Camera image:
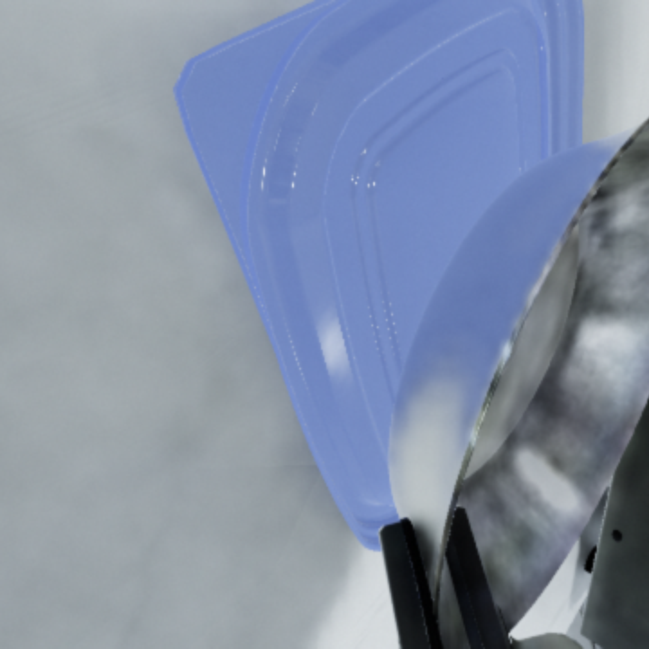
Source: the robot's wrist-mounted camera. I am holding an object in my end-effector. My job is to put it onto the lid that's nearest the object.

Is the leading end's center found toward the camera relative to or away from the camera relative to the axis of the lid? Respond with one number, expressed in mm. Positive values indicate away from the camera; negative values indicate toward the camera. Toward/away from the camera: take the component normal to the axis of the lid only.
0
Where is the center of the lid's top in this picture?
[472, 284]
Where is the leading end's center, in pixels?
[503, 343]
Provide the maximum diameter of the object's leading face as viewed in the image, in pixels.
383 px
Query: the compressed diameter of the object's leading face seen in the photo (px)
147 px
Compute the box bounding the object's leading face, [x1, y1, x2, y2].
[382, 158, 588, 514]
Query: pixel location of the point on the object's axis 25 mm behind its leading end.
[592, 382]
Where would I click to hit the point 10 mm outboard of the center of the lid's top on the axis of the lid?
[504, 297]
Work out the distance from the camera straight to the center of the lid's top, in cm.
17.5 cm
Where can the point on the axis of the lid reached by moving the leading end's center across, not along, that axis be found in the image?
[520, 304]
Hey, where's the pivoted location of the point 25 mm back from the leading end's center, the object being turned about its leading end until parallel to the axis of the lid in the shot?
[592, 382]
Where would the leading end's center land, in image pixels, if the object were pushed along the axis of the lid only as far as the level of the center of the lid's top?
[455, 321]
